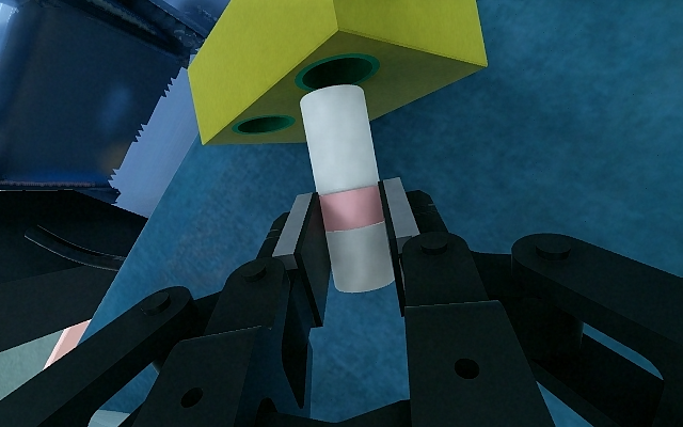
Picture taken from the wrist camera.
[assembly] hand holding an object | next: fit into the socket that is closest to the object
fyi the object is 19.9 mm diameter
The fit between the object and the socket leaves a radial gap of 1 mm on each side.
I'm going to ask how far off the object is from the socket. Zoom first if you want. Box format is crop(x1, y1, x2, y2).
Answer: crop(180, 0, 490, 310)
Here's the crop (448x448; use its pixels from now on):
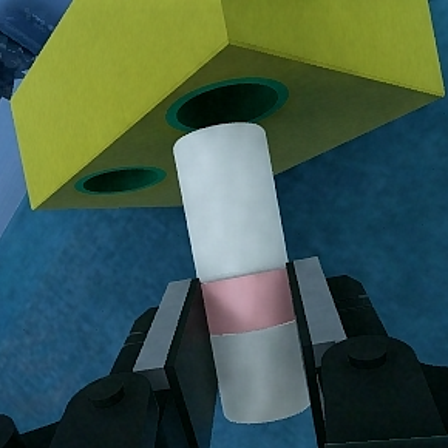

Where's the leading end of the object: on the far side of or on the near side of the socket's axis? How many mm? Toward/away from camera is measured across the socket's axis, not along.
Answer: Far side, 0.1 mm
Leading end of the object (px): [218, 137]
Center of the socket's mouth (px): [227, 108]
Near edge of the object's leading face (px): [215, 123]
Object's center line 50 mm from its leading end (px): [260, 365]
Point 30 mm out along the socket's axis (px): [253, 246]
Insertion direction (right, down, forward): [-0.19, -0.98, -0.01]
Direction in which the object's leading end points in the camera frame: [-0.18, -0.98, -0.06]
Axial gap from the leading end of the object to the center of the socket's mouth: 5.7 mm
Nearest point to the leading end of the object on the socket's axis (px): [232, 134]
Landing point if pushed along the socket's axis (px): [213, 111]
